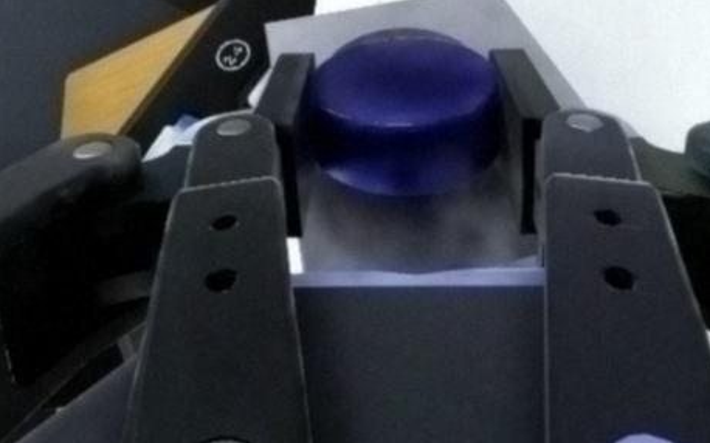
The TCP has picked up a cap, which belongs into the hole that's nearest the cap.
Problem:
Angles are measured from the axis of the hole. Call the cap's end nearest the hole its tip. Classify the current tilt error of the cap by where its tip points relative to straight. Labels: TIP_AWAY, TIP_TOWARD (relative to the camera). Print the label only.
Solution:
TIP_TOWARD
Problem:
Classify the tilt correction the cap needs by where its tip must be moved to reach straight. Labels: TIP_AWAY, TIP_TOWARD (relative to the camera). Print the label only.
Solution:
TIP_AWAY
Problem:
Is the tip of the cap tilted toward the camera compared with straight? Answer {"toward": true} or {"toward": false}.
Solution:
{"toward": true}
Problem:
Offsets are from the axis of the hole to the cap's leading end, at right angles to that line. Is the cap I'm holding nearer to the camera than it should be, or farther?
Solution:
It's nearer than it should be.
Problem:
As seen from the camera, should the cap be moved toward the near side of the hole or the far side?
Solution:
far
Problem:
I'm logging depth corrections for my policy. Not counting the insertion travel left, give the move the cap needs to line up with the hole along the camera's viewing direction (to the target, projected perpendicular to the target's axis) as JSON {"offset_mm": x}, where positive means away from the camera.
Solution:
{"offset_mm": 28.8}
